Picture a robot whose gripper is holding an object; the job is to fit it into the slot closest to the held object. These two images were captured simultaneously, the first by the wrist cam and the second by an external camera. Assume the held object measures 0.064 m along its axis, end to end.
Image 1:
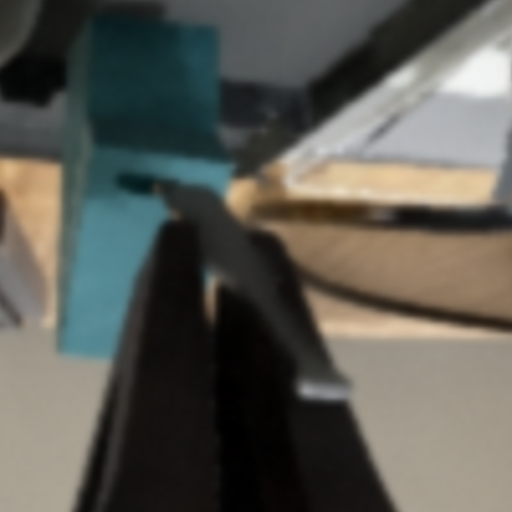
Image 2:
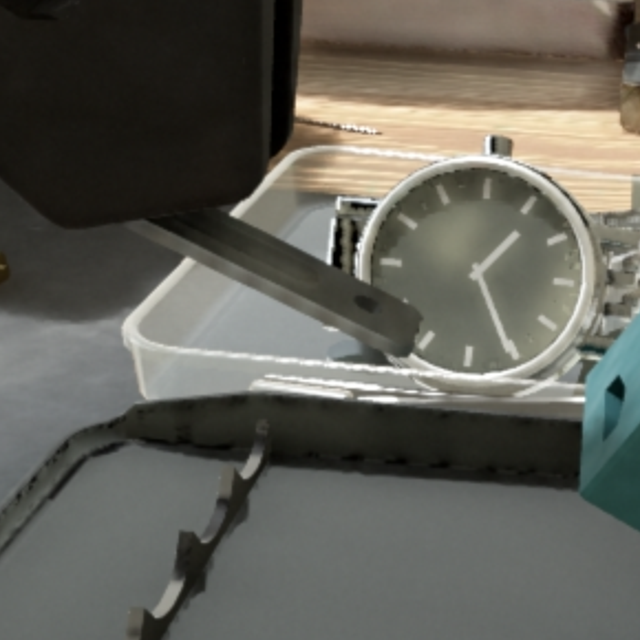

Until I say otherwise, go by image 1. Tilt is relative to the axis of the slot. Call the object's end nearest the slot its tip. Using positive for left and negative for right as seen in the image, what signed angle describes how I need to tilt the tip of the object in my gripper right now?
-4°
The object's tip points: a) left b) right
a
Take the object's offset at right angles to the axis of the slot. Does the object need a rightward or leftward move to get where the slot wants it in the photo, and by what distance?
Leftward, 4.3 mm
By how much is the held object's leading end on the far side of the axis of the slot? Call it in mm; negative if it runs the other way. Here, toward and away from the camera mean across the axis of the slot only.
-3.6
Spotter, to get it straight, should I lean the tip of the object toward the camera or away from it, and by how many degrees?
Toward the camera, 5°
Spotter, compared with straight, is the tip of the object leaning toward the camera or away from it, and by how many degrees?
Away from the camera, 5°
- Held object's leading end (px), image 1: [183, 187]
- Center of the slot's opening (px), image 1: [146, 186]
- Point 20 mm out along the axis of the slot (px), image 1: [162, 241]
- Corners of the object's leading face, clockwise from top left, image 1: [155, 179], [212, 186], [210, 196], [154, 189]
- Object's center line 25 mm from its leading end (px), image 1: [222, 243]
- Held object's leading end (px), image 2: [416, 336]
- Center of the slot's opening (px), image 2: [614, 402]
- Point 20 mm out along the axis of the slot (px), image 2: [388, 262]
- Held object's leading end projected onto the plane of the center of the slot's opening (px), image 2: [578, 433]
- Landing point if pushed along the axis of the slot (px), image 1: [169, 151]
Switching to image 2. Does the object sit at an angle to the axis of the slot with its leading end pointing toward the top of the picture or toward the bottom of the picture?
Up
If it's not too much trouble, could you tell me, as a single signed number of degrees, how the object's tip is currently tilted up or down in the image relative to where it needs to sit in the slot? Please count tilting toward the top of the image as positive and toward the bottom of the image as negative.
+5°
